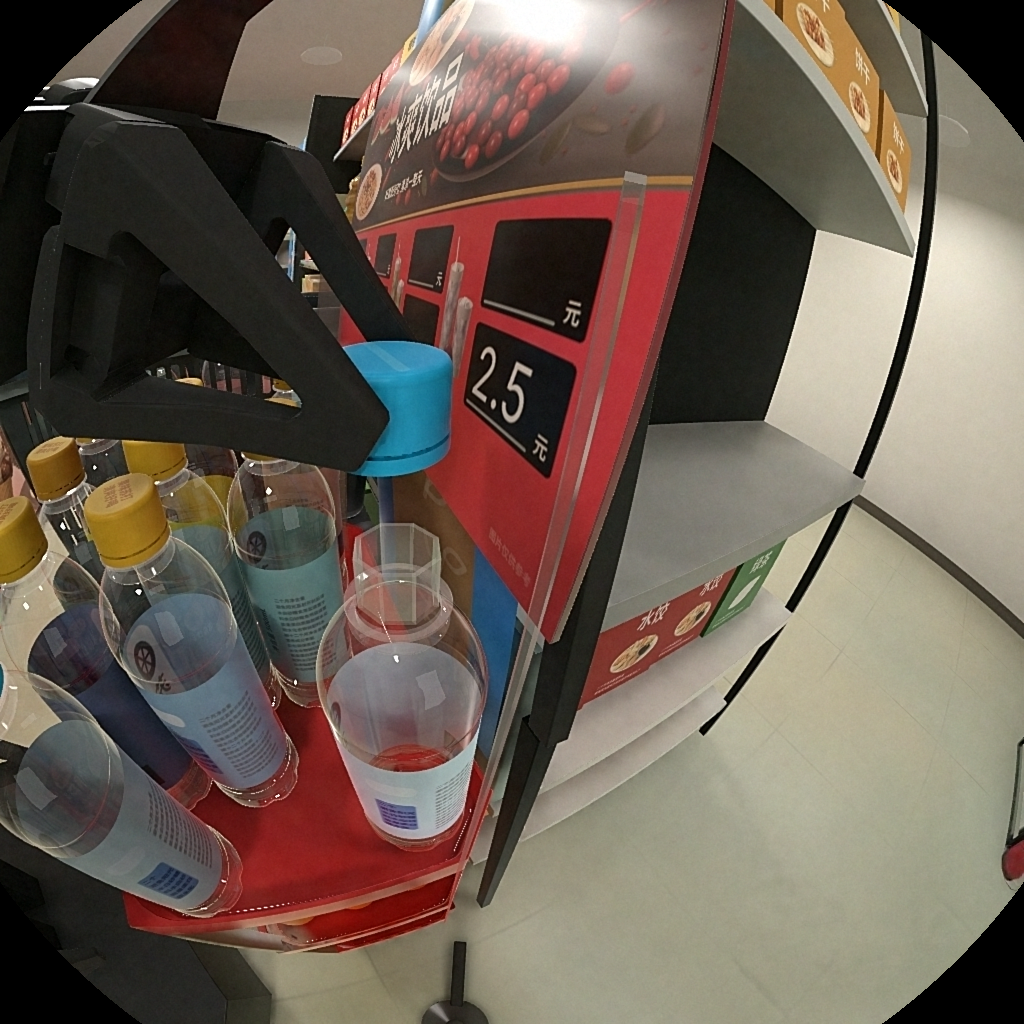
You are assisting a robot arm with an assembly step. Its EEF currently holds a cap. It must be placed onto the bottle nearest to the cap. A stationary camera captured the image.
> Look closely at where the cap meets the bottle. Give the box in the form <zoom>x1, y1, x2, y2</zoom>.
<zoom>150, 240, 530, 620</zoom>
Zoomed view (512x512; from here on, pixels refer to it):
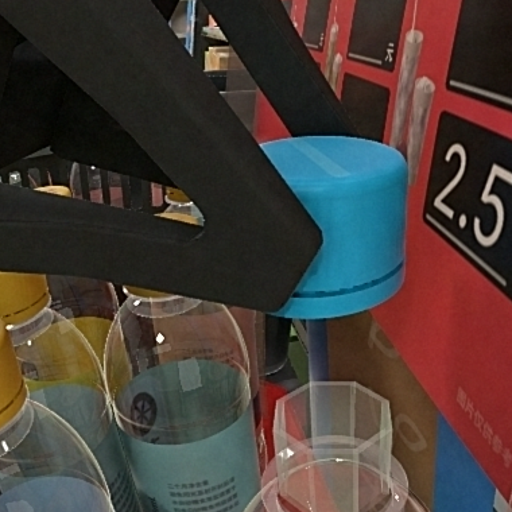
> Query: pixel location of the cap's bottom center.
(317, 273)
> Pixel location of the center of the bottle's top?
(332, 415)
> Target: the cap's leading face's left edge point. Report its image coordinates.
(232, 277)
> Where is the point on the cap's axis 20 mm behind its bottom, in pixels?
(315, 158)
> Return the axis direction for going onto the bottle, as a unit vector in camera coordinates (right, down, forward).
[-0.14, 0.84, 0.53]
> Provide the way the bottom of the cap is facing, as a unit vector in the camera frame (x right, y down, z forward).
[-0.11, 0.81, 0.58]
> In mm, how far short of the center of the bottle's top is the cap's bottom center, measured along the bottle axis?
29.1 mm
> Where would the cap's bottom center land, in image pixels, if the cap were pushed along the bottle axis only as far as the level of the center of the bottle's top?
(318, 410)
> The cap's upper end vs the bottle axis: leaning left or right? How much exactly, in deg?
Left, 3 degrees
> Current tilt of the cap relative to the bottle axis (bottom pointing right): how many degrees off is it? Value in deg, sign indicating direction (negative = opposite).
3
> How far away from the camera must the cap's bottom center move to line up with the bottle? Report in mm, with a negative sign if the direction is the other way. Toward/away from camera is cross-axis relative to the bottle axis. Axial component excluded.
-1.4
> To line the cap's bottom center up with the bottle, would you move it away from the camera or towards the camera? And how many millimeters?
Towards, 1.4 mm
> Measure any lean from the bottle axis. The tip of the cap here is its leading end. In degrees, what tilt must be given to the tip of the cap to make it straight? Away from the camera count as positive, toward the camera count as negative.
-3°
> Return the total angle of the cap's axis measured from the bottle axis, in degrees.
4 degrees
